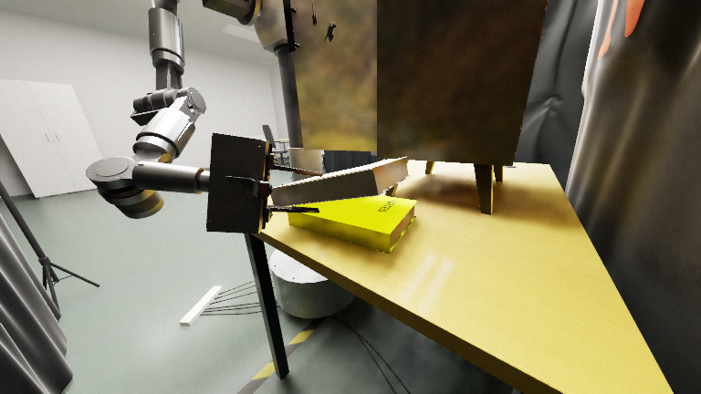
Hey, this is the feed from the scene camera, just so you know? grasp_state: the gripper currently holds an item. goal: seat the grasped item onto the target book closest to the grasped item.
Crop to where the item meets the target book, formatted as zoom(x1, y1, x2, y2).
zoom(160, 60, 480, 380)
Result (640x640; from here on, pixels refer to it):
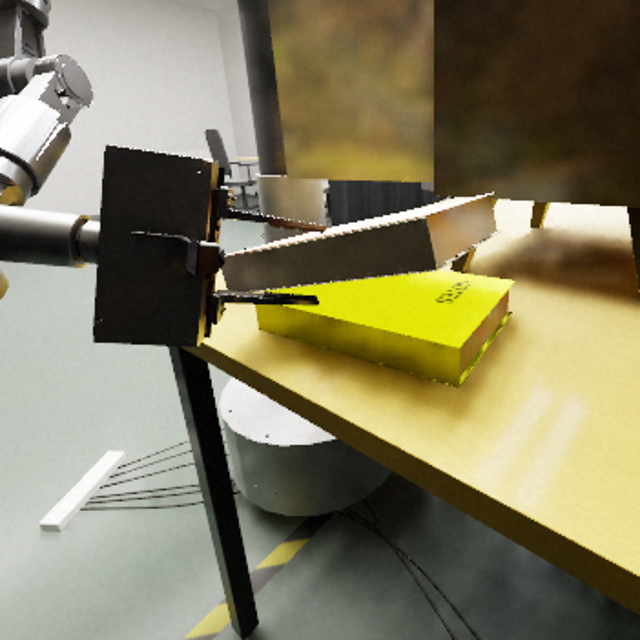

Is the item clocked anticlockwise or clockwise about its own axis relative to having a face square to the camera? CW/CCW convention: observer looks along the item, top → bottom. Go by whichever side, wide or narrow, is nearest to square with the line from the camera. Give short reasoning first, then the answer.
Across its bottom, its midline runs from [286, 274] to [476, 247]
Square to the camera, that would run from [253, 289] to [477, 236]
So it's rolled about 36° clockwise
=> Clockwise

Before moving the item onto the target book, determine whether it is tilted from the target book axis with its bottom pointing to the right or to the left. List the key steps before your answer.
Bottom at [366, 262]
30 mm back along its center line: [359, 234]
If it were straight, that would be at [365, 234]
The difference has a component of 5.4 px to the left
At about 0.98 px/mm, that's 5.4 / 0.98 = 5.5 mm
Its top leans asin(5.5 / 30) = 11° that way, so its bottom points to the right
=> Right

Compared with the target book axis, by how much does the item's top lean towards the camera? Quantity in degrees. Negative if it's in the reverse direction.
-9

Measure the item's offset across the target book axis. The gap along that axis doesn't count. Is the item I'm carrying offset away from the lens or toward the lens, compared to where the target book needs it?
It's offset toward the lens.

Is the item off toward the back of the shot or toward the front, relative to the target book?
Toward the front

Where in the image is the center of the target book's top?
[386, 288]

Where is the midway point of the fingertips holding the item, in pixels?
[320, 265]

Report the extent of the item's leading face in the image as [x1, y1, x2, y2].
[228, 230, 502, 295]

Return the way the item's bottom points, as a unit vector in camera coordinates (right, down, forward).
[0.22, 0.96, 0.16]

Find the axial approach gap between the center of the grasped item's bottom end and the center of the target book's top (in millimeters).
38.2

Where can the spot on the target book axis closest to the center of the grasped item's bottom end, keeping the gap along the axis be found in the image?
[385, 256]

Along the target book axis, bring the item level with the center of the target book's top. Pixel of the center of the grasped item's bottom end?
[368, 296]
